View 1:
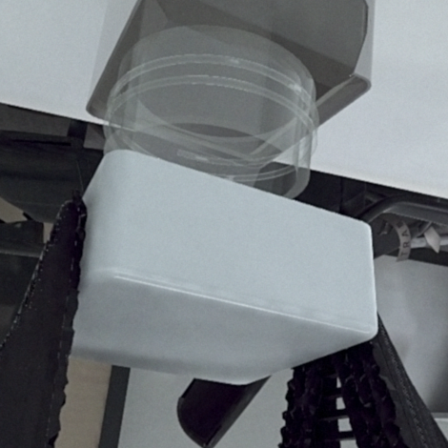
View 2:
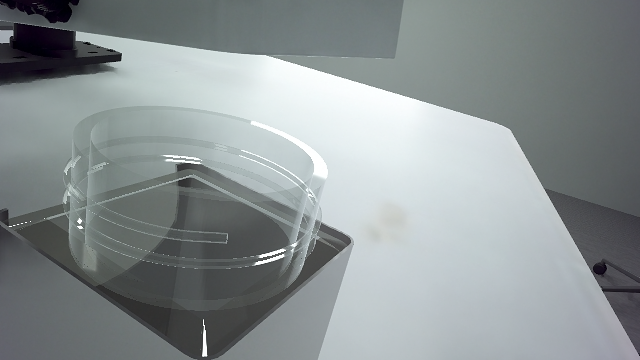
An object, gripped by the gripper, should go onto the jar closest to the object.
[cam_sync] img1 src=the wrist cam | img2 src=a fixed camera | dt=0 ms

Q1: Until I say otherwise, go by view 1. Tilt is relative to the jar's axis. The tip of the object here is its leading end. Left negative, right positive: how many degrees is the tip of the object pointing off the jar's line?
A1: -3°
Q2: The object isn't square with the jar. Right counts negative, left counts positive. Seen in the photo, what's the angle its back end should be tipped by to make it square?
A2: 3°
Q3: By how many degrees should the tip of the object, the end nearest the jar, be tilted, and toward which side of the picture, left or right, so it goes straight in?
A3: 3° to the right
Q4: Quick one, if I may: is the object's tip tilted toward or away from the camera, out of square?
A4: Away
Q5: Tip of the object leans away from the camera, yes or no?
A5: Yes
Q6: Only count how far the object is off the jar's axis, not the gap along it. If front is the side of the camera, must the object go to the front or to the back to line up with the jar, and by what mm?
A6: To the back, 3.3 mm.
